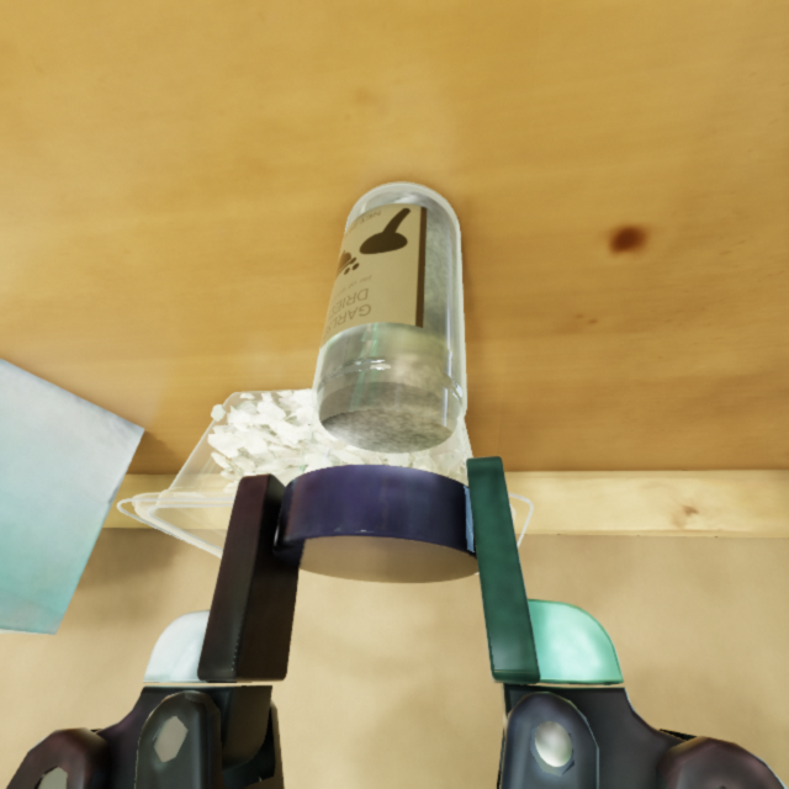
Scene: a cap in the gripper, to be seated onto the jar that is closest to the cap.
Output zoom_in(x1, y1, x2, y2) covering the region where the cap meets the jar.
zoom_in(190, 260, 520, 590)
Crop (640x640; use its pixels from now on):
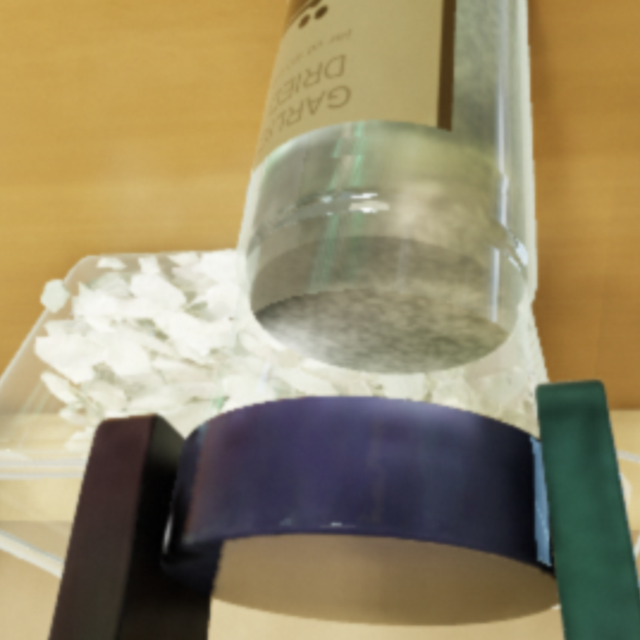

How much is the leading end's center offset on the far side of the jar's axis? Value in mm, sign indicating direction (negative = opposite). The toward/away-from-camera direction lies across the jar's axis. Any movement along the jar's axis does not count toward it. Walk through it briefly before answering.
Leading end at [373, 472], jar at [382, 314]
Gap along the axis ≈ 23.3 mm
Pushed straight on, it lands at [387, 303]
Its miss has a component of 11.3 px toward the camera
Scale that way ≈ 3.77 px/mm
Offset = 11.3 / 3.77 = 3.0 mm
=> -3.0

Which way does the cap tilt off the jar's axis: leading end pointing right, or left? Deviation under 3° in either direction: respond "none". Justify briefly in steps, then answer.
Leading end at [373, 472]
10 mm back along its center line: [367, 560]
If it were straight, that would be at [366, 560]
The difference has a component of 0.6 px right
At about 9.0 px/mm, that's 0.6 / 9.0 = 0.1 mm
Its rear end leans asin(0.1 / 10) = 1° that way, so its leading end points left
=> none

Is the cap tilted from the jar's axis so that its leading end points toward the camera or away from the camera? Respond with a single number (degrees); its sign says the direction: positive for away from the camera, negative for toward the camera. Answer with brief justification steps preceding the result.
Leading end at [373, 472]
10 mm back along its center line: [367, 560]
If it were straight, that would be at [366, 560]
The difference has a component of 0.2 px away from the camera
At about 2.3 px/mm, that's 0.2 / 2.3 = 0.1 mm
Its rear end leans asin(0.1 / 10) = 1° that way, so its leading end points toward the camera
=> -1

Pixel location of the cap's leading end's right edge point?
[561, 486]

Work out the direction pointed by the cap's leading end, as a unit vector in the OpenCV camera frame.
[0.05, -0.83, 0.55]

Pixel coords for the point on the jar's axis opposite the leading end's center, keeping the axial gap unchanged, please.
[369, 481]
